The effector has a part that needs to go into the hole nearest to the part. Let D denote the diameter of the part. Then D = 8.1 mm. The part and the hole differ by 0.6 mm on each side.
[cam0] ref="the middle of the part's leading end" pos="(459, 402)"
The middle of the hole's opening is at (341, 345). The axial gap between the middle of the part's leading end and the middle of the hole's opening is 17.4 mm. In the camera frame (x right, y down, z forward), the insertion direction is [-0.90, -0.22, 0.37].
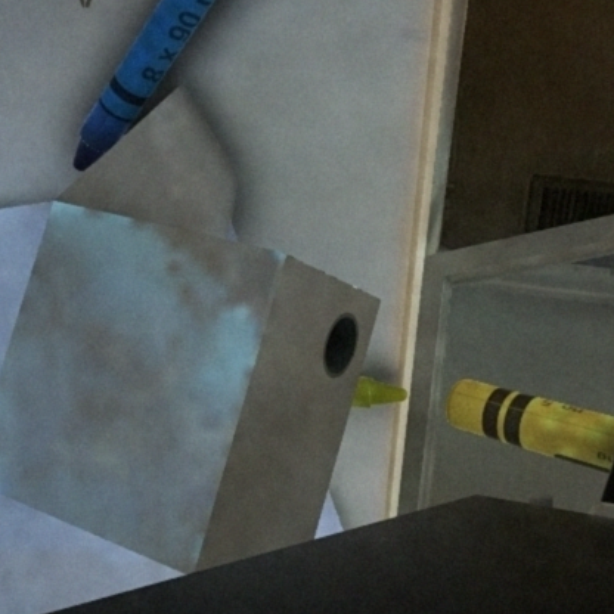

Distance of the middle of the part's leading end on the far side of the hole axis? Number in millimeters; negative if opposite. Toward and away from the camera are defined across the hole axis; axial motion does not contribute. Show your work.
Leading end at (459, 402), hole at (341, 345)
Gap along the axis ≈ 17.4 mm
Pushed straight in, it lands at (366, 376)
Its miss has a component of 32.2 px away from the camera
Scale that way ≈ 2.75 px/mm
Offset = 32.2 / 2.75 = 11.7 mm
So: 11.7
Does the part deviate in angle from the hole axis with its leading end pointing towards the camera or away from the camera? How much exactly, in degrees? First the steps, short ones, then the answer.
If it were straight, the part would be seen about 71° from end-on
It's seen about 58° from end-on
Its rear end leans 71 - 58 = 13° towards the camera, so its leading end points away from the camera
So: away, 13°
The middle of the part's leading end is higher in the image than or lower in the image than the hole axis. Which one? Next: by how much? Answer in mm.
lower, 3.8 mm
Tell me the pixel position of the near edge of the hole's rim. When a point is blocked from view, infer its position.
(327, 341)
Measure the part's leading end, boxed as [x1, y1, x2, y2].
[444, 378, 472, 426]
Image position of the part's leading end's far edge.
(471, 405)
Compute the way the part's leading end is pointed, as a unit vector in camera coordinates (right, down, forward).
[-0.80, -0.18, 0.57]
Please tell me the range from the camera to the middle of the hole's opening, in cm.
12.5 cm
